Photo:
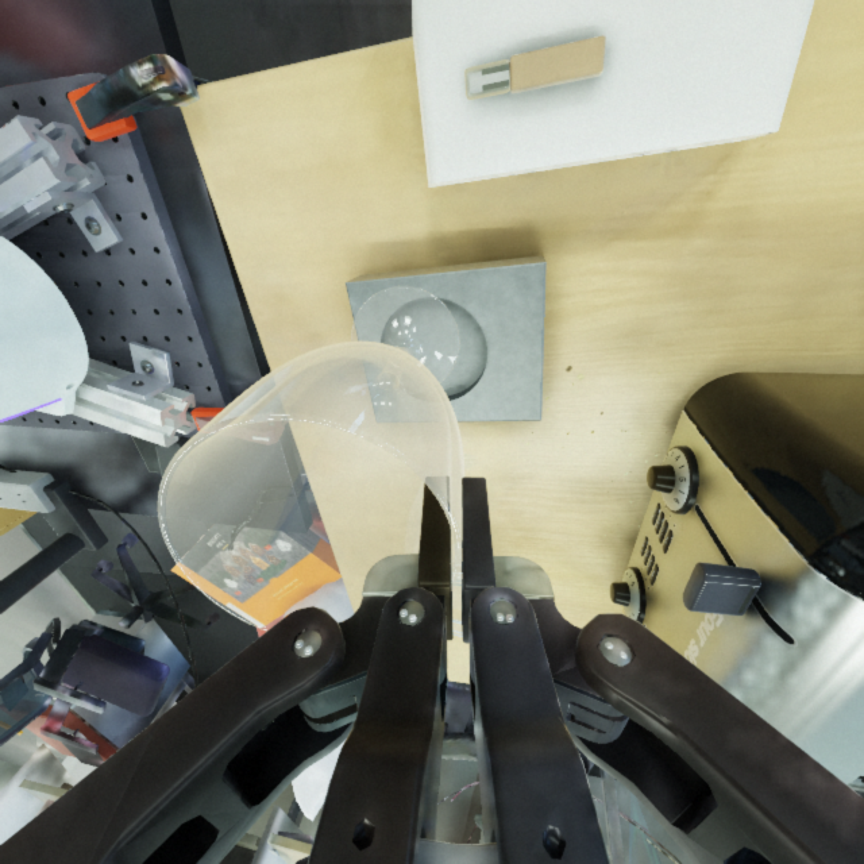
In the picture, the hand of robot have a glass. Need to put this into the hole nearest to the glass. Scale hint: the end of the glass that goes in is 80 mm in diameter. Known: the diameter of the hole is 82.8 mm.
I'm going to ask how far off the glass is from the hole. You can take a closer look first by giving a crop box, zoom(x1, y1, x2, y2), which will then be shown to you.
zoom(100, 160, 580, 640)
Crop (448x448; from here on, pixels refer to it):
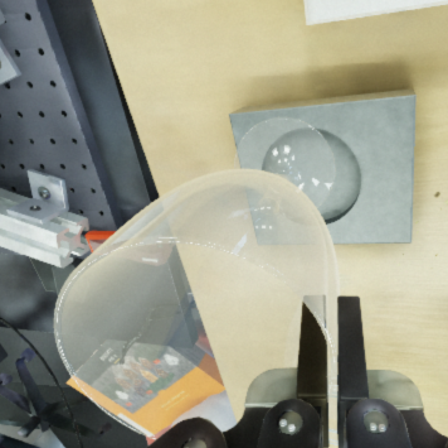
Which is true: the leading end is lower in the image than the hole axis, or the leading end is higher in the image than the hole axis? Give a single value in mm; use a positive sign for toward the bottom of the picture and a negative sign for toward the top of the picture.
-9.5
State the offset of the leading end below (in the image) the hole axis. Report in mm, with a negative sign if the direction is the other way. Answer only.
-9.5
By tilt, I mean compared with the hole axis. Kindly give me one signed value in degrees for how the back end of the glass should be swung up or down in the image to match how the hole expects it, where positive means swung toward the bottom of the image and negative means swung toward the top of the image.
+3.6°
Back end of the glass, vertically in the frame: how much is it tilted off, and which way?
3.6°, up
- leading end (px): (284, 170)
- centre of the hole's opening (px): (310, 180)
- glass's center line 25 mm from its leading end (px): (280, 179)
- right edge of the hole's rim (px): (361, 183)
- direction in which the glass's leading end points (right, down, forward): [0.06, -0.47, 0.88]
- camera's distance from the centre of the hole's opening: 29.5 cm
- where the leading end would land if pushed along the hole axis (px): (286, 167)
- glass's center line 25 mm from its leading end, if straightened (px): (276, 181)
